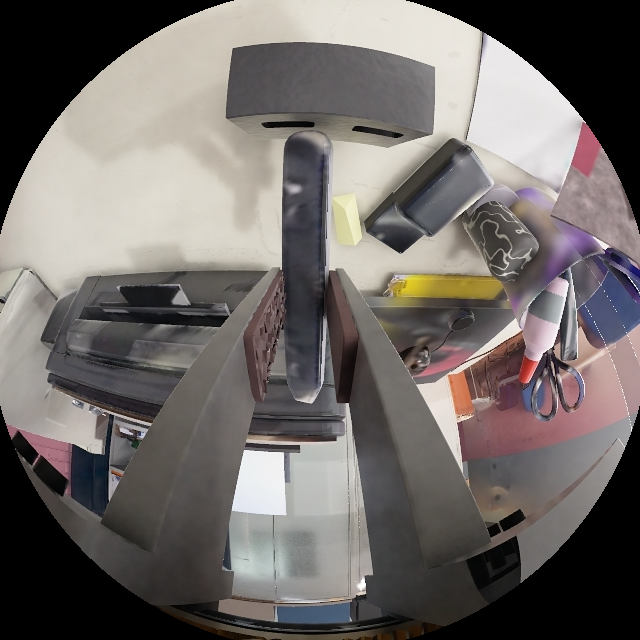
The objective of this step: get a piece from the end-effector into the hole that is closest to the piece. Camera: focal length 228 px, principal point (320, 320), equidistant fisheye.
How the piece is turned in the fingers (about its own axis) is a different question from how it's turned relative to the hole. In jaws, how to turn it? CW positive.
+15°
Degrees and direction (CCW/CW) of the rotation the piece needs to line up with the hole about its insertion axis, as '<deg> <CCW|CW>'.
17 CW
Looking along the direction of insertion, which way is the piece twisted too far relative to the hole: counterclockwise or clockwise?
counterclockwise
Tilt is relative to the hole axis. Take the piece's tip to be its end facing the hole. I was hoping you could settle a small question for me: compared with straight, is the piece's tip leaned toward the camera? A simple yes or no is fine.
No
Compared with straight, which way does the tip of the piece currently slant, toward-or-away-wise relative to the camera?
Away from the camera
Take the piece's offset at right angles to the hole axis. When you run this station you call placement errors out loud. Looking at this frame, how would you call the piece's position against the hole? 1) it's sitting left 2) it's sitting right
2
